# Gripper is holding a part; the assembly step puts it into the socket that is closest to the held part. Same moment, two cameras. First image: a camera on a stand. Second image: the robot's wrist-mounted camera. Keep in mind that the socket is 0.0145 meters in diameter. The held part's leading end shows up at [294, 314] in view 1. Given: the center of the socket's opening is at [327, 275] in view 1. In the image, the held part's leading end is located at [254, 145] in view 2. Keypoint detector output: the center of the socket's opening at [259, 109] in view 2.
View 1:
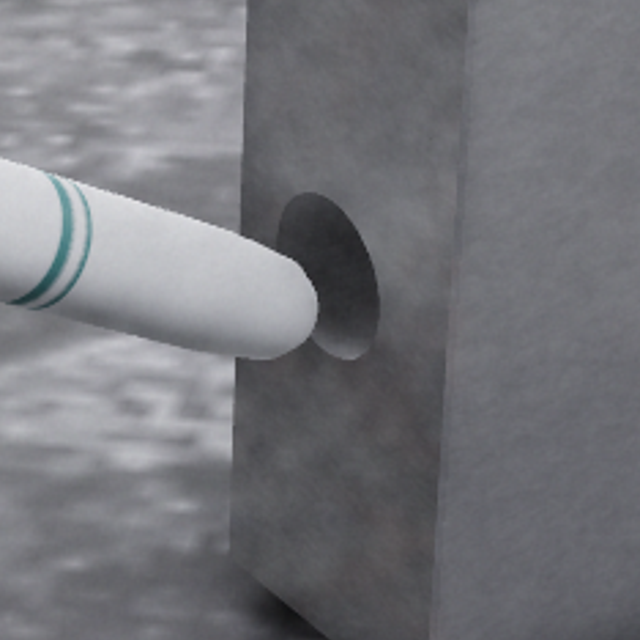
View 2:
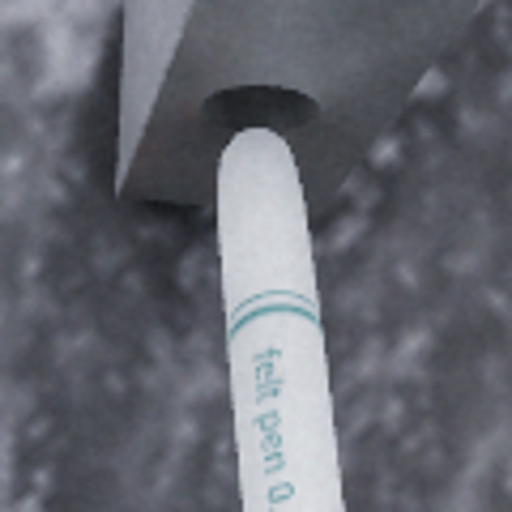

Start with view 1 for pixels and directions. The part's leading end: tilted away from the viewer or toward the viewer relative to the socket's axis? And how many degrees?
Away, 20 degrees
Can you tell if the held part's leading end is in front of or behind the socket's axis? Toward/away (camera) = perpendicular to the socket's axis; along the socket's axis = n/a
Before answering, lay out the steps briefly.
View 1: leading end at [294, 314], socket at [327, 275]
View 2: leading end at [254, 145], socket at [259, 109]
Let g be the gap along the axis, d the offset away from view 1's camera, and s the offset downward in view 1
s ≈ 2.2 mm
In view 1 it looks 3.6 mm out along the axis: 0.85 g + 0.52 d = 3.6
In view 2 it looks -0.5 mm across the axis (right is positive): -0.9 d + 0.43 s = -0.5
Solving: g = 3.3 mm, d = 1.6 mm
Answer: Behind
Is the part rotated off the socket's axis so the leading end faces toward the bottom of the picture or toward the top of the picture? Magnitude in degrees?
Down, 24 degrees
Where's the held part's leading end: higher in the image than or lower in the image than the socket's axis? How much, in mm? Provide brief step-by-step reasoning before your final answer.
Leading end at [294, 314], socket at [327, 275]
Gap along the axis ≈ 3.3 mm
Pushed straight in, it lands at [326, 304]
Its miss has a component of 26.6 px toward the bottom of the picture
Scale that way ≈ 11.9 px/mm
Offset = 26.6 / 11.9 = 2.2 mm
Answer: Lower, 2.2 mm
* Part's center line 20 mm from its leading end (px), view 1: [129, 266]
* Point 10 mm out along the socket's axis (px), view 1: [229, 308]
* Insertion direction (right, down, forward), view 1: [0.87, -0.27, 0.42]
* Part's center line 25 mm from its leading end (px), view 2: [270, 294]
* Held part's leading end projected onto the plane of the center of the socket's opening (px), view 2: [255, 118]
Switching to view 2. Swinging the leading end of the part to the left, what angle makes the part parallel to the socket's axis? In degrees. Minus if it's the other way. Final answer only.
-7
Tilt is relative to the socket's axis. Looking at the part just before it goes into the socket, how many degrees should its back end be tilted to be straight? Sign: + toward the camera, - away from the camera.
-30°
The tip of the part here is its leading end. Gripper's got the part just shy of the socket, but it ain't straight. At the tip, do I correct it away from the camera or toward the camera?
Toward
